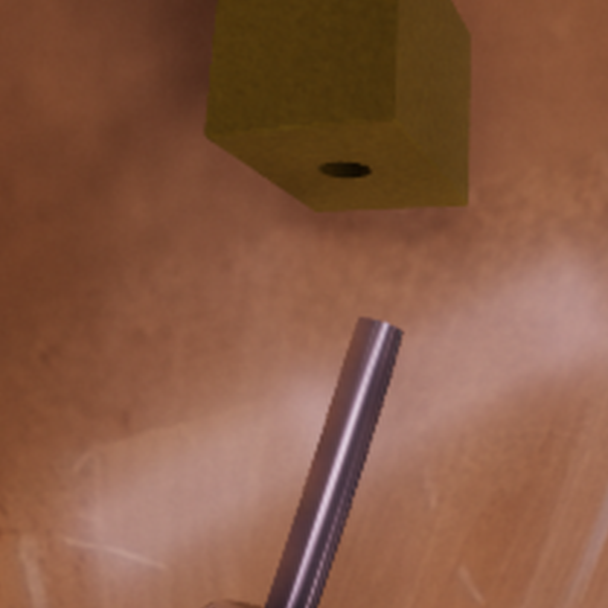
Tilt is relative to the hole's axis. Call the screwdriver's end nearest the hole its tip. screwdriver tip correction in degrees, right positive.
-14.0

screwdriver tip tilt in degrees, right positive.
14.0

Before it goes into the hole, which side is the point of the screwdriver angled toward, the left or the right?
It's angled toward the right.

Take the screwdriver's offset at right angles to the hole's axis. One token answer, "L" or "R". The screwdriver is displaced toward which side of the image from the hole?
R

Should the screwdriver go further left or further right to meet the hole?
left
